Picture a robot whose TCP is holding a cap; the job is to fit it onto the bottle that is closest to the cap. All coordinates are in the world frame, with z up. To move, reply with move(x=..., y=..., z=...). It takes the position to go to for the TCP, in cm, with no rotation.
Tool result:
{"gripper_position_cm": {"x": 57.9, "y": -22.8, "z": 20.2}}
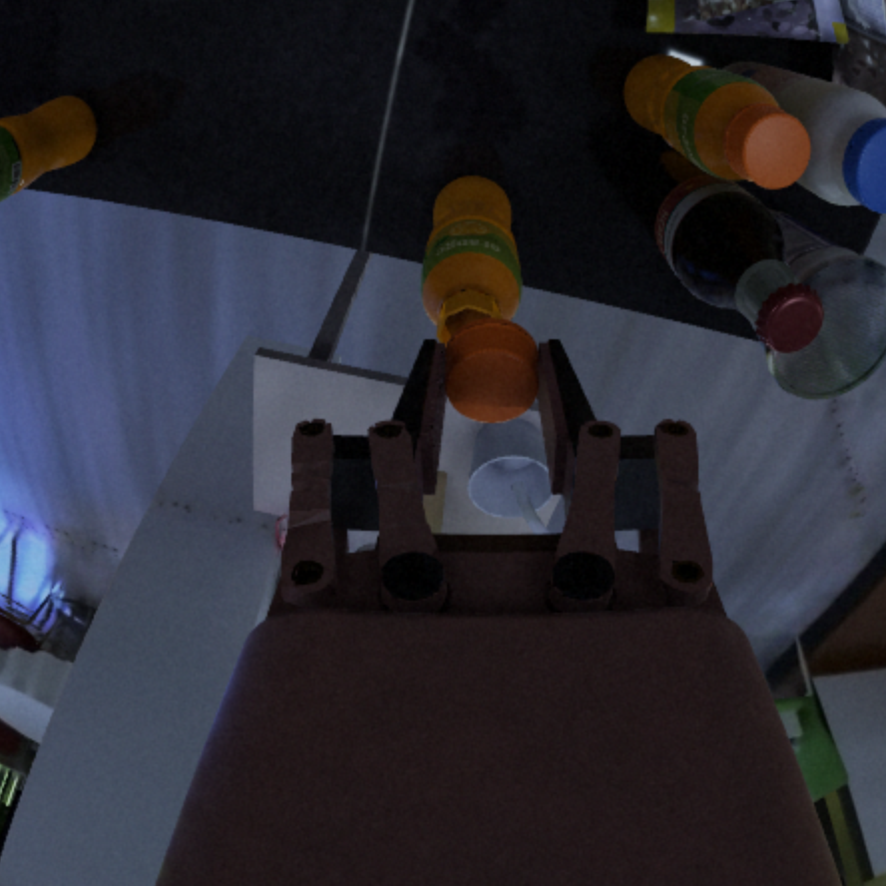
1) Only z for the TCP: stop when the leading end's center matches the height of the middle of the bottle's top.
move(x=57.9, y=-22.8, z=16.7)

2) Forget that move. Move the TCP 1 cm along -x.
move(x=56.9, y=-22.8, z=20.2)
